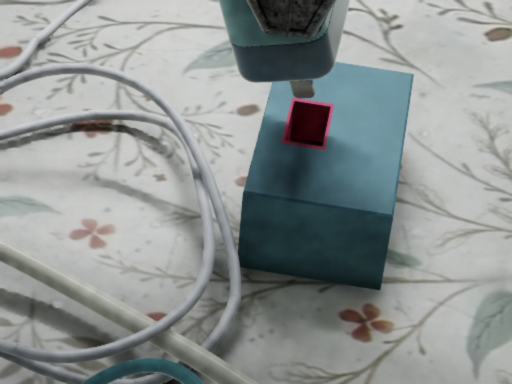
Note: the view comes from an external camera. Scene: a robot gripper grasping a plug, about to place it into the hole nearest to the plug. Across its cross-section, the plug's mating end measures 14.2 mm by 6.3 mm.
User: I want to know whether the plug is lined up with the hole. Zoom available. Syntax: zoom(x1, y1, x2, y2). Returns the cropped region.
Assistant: zoom(200, 30, 390, 220)
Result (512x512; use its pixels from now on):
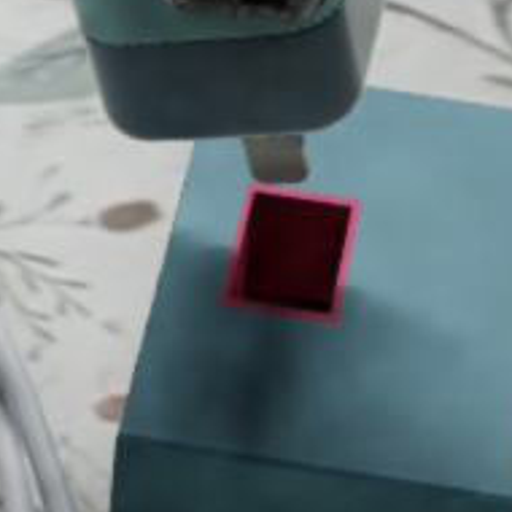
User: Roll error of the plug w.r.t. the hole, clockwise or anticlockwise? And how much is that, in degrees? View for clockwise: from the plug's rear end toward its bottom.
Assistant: clockwise, 1 deg
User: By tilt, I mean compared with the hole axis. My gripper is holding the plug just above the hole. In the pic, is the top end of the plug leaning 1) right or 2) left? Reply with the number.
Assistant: 2
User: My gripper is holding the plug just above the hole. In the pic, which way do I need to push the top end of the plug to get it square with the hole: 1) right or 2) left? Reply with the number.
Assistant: 1
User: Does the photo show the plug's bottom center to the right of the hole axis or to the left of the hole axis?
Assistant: left
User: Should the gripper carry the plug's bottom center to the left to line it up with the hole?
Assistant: no
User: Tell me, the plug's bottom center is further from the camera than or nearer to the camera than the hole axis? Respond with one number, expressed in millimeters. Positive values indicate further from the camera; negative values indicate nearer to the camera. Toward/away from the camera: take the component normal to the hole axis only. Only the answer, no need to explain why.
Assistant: 0.3
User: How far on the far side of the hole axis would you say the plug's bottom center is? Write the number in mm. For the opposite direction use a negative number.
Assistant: 0.3
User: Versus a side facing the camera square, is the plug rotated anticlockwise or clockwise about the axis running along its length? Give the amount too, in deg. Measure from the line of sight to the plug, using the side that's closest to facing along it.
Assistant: clockwise, 18 deg
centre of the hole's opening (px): (291, 251)
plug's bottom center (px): (293, 143)
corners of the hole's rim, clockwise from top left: (253, 190), (352, 206), (330, 314), (228, 297)
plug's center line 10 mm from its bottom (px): (274, 68)
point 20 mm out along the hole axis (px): (309, 102)
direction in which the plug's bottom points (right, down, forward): [0.22, 0.73, 0.65]
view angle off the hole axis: 51 deg
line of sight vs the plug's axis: 53 deg
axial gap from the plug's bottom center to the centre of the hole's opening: 14.2 mm
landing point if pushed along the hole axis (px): (281, 248)
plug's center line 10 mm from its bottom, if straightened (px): (302, 66)
